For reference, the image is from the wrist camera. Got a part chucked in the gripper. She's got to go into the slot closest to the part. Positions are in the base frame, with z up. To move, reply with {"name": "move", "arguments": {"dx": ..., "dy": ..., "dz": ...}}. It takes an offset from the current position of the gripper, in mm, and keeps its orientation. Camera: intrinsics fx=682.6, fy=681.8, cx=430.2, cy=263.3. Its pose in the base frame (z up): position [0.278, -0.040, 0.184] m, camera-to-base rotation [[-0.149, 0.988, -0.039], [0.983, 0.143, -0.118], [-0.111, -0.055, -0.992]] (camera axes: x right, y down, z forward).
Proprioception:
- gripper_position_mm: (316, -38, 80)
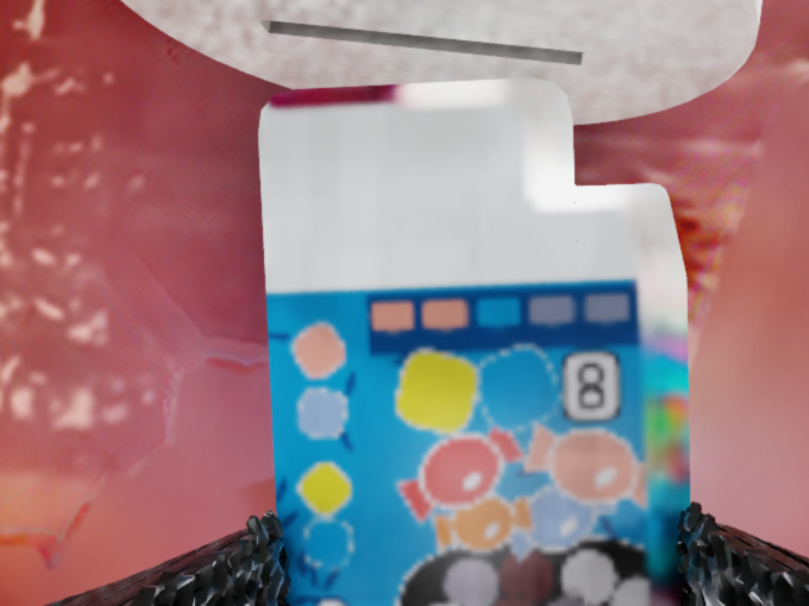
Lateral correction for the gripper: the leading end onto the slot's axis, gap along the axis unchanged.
{"name": "move", "arguments": {"dx": 0, "dy": 0, "dz": 0}}
